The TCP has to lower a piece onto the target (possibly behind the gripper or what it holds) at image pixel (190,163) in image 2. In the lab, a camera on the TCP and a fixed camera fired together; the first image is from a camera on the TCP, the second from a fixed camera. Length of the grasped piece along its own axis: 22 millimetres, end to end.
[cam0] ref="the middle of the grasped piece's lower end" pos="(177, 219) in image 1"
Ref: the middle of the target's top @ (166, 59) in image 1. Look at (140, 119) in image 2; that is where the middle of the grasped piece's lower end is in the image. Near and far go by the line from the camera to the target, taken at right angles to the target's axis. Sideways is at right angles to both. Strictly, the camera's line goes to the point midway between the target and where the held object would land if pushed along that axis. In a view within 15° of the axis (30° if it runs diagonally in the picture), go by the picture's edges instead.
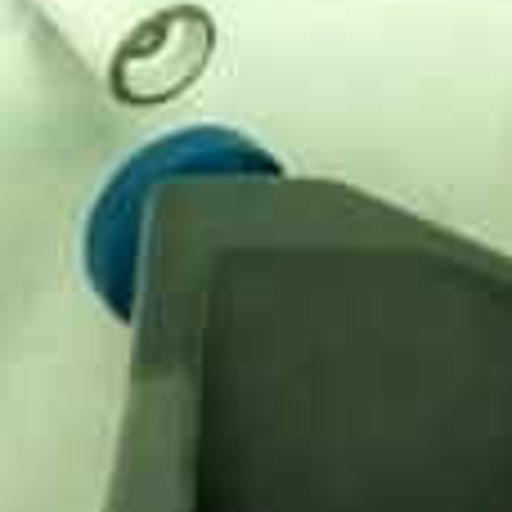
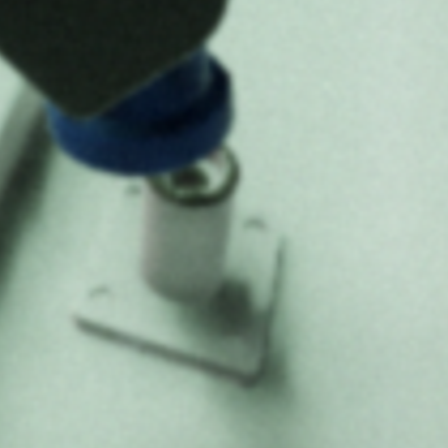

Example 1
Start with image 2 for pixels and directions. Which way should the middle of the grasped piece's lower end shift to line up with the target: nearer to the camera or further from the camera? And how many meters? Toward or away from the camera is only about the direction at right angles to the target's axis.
further, 0.005 m
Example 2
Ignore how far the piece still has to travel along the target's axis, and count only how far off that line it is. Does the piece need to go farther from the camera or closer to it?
Farther from the camera, by 5 mm.
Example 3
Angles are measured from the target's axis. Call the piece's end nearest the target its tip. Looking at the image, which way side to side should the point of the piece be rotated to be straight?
Left
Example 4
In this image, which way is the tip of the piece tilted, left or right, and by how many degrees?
Right, 8 degrees
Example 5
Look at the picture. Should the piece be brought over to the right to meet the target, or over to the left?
right
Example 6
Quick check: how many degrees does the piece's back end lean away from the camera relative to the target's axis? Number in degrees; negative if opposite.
11
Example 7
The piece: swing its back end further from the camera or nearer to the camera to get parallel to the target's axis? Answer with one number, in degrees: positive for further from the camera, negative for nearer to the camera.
-11
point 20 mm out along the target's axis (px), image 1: (335, 247)
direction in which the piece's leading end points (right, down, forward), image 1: [-0.56, -0.51, 0.65]
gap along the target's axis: 0.010 m
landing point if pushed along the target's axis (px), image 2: (136, 202)
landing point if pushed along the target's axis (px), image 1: (94, 124)
